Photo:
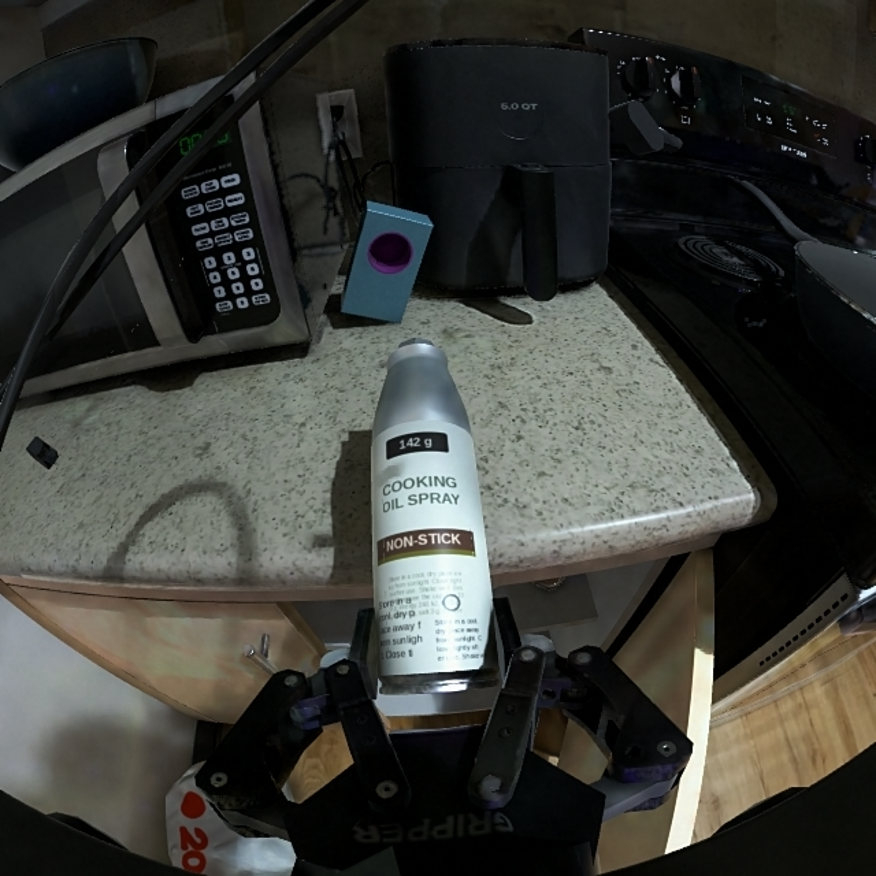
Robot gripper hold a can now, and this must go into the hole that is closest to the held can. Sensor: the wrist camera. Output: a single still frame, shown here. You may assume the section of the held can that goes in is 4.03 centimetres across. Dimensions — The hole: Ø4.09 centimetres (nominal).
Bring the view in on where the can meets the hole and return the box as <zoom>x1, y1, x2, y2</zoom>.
<zoom>190, 210, 690, 710</zoom>
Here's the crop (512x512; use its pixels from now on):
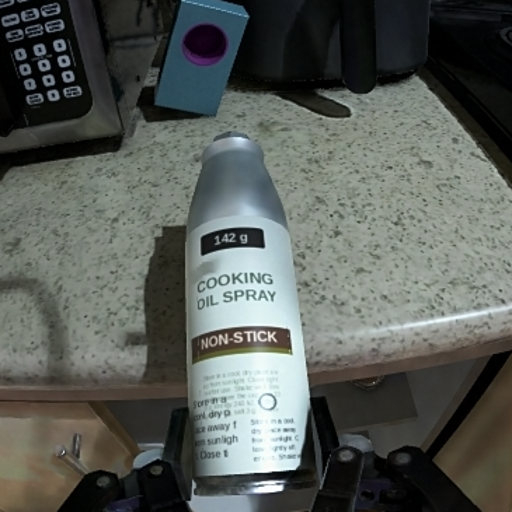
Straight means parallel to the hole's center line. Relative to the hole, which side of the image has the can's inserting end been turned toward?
Right
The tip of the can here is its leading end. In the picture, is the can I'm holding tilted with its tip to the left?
No
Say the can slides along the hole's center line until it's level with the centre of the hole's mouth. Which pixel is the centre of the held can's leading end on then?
(207, 42)
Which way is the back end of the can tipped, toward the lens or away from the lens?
Away from the lens
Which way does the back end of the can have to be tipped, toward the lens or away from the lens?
Toward the lens
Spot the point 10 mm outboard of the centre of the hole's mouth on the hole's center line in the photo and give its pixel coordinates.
(205, 48)
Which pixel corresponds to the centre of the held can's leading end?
(231, 145)
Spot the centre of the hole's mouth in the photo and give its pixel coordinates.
(205, 44)
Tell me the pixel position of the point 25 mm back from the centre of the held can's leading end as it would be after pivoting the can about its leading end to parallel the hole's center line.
(237, 169)
